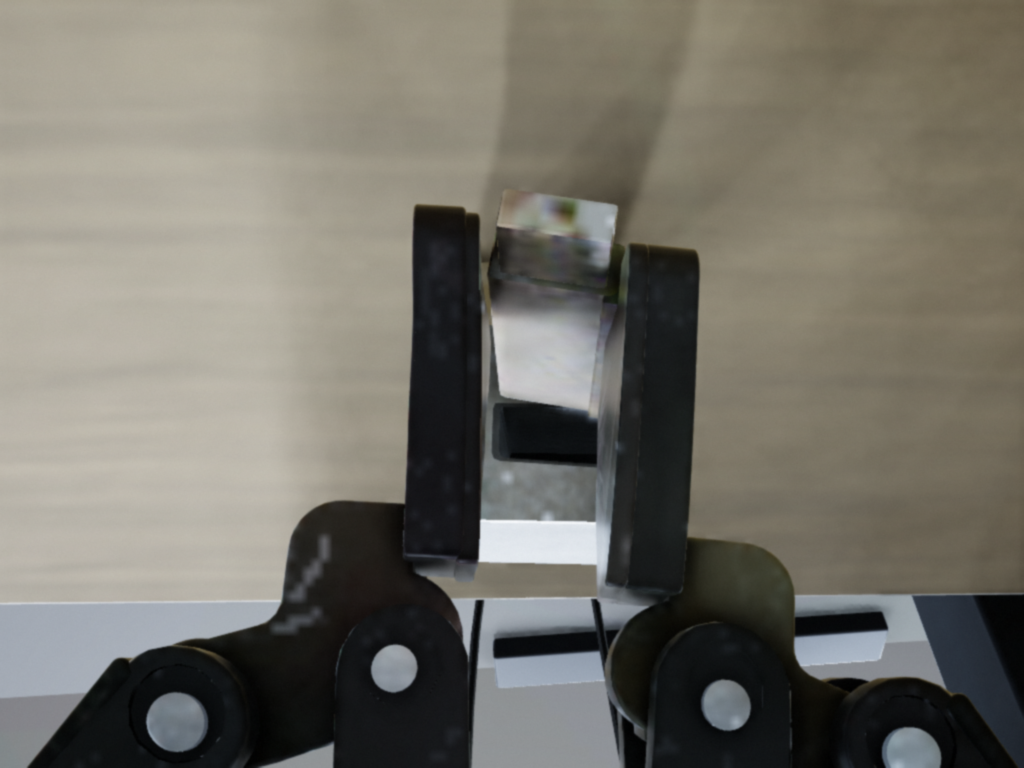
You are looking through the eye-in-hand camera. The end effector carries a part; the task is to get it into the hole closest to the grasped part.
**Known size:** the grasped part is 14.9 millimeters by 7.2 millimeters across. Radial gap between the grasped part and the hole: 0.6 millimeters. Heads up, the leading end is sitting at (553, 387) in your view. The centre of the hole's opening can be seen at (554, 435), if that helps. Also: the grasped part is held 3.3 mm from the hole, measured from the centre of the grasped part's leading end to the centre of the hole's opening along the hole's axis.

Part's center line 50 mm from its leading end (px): (558, 231)
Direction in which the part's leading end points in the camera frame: [0.02, 0.32, 0.95]
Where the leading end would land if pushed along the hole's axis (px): (553, 393)
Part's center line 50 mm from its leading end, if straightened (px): (547, 246)
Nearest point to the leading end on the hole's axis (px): (554, 429)
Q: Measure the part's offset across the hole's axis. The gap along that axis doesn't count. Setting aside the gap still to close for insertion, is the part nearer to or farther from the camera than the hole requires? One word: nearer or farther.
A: farther
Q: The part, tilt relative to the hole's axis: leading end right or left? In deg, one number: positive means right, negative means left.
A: -1
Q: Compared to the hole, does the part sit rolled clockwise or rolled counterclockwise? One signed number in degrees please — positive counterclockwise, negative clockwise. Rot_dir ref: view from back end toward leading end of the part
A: -8
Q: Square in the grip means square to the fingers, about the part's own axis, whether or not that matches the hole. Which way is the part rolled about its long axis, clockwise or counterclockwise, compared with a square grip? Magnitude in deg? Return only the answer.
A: Clockwise, 8°
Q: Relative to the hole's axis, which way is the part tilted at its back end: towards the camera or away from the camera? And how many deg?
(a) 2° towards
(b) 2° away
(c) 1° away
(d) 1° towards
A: b
